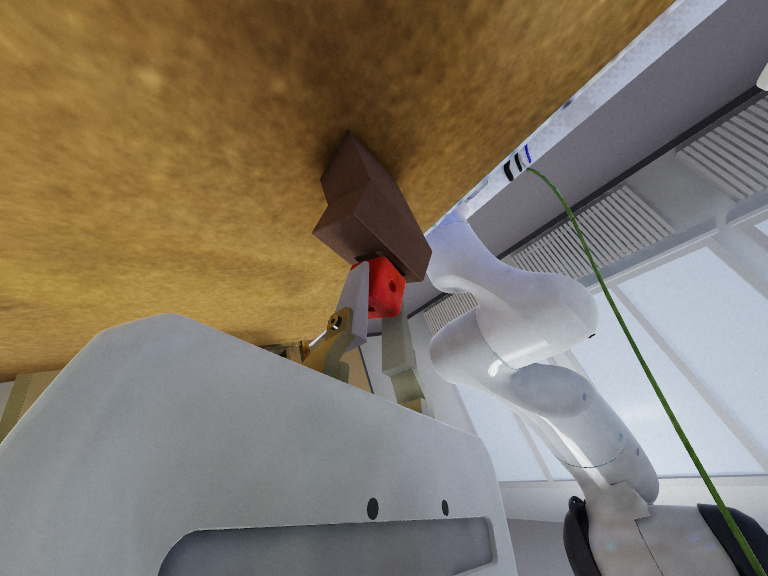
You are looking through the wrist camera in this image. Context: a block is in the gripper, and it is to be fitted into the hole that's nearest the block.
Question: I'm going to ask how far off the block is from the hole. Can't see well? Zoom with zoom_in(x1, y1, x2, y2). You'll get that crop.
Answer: zoom_in(330, 210, 440, 320)
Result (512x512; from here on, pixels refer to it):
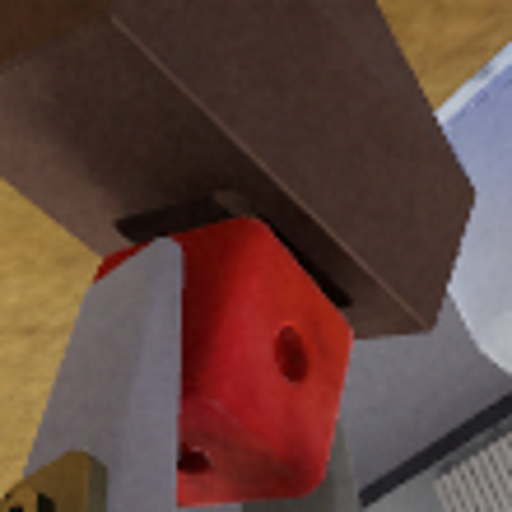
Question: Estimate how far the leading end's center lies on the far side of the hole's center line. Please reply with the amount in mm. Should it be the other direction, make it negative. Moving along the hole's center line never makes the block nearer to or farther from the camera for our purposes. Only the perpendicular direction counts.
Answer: -6.8
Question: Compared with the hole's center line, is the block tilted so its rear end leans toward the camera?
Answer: yes
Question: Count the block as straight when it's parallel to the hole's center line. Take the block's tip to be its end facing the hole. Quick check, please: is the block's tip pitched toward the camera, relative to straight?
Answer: No
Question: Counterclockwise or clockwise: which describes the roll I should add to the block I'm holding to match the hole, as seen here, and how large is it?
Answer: Counterclockwise, 7°.
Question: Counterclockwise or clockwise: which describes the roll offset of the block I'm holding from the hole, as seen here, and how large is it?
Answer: Clockwise, 7°.
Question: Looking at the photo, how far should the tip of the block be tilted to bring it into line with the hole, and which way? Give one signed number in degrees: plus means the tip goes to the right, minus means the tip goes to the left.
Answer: 5°
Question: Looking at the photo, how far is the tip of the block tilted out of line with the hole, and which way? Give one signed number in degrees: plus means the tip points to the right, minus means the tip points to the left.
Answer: -5°
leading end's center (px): (230, 289)
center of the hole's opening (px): (230, 263)
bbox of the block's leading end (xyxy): [100, 205, 359, 356]
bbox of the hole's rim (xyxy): [105, 188, 359, 323]
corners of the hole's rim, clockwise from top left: (105, 222), (234, 188), (359, 305), (228, 323)
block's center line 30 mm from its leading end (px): (187, 438)
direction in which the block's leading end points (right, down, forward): [0.22, -0.82, 0.53]
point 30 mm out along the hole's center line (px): (170, 407)
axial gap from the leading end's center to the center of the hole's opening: 8.2 mm
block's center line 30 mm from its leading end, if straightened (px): (167, 442)
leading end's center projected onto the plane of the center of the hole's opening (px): (246, 250)
